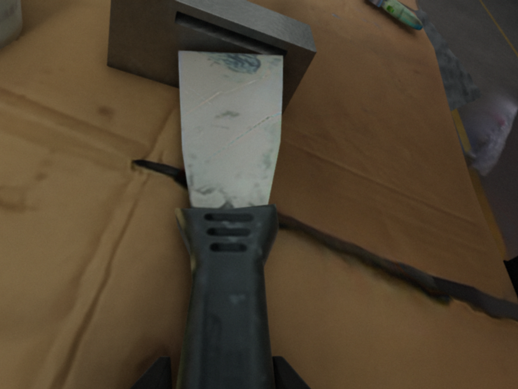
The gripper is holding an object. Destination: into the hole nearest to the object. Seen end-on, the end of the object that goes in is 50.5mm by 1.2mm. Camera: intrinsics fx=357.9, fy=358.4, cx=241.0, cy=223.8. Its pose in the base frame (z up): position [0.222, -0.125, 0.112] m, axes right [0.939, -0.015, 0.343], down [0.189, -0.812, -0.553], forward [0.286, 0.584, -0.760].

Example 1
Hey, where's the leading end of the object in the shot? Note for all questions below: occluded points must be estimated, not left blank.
(230, 53)
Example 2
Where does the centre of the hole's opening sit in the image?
(233, 37)
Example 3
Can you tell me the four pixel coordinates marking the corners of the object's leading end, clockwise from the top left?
(178, 50), (283, 55), (282, 57), (178, 52)
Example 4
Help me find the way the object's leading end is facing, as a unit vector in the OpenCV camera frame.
[-0.01, -0.84, 0.55]
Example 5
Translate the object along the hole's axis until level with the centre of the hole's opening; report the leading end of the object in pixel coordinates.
(230, 50)
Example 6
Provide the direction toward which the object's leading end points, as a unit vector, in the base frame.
[-0.01, 1.00, 0.04]
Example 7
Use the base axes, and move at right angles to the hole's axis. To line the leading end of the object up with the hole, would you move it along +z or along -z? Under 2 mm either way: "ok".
+z
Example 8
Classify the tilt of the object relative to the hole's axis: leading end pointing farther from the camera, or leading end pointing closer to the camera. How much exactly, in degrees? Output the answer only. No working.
Closer, 3°
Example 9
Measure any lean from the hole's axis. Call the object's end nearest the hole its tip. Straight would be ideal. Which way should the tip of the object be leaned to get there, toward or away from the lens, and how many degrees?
Away from the lens, 3°
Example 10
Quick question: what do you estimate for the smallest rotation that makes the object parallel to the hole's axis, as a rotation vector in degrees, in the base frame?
[-3, 0, 0]
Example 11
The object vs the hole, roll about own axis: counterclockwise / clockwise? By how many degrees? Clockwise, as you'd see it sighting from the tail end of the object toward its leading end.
Counterclockwise, 17°
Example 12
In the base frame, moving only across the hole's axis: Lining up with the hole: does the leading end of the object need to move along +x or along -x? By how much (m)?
-x, 0.001 m
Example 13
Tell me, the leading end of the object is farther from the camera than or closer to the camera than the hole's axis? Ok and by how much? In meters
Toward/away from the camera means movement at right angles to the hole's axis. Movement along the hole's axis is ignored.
Farther, 0.006 m
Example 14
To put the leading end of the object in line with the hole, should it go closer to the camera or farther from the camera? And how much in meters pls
Closer, 0.006 m
